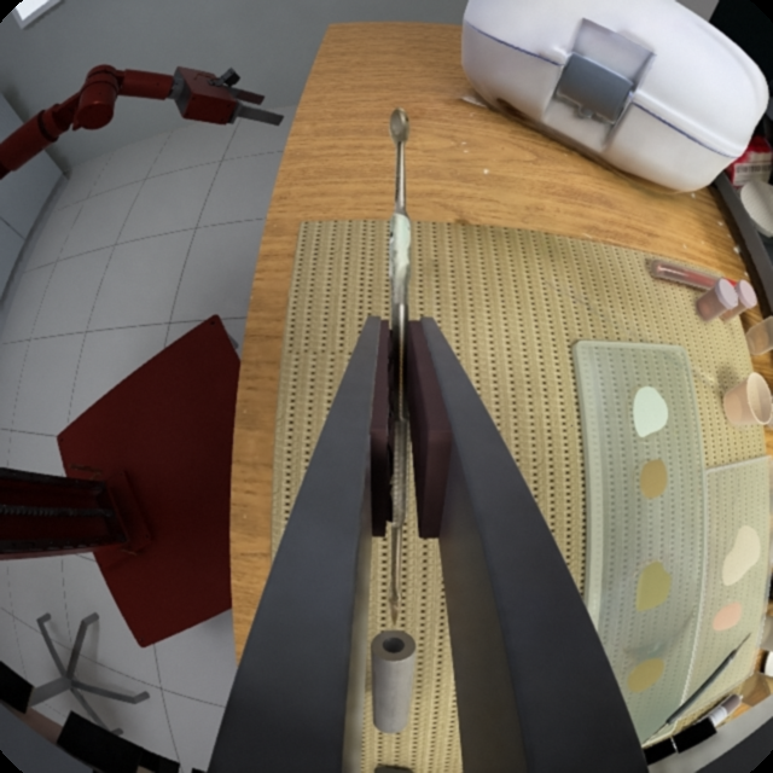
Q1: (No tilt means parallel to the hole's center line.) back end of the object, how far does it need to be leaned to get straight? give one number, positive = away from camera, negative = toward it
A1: -9°
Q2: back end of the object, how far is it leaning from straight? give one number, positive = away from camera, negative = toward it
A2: +9°
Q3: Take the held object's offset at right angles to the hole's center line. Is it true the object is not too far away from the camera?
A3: Yes
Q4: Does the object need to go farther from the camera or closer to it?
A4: Farther from the camera, by 8.2 mm.
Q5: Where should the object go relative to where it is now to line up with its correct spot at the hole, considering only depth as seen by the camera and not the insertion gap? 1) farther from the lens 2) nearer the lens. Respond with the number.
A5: 1
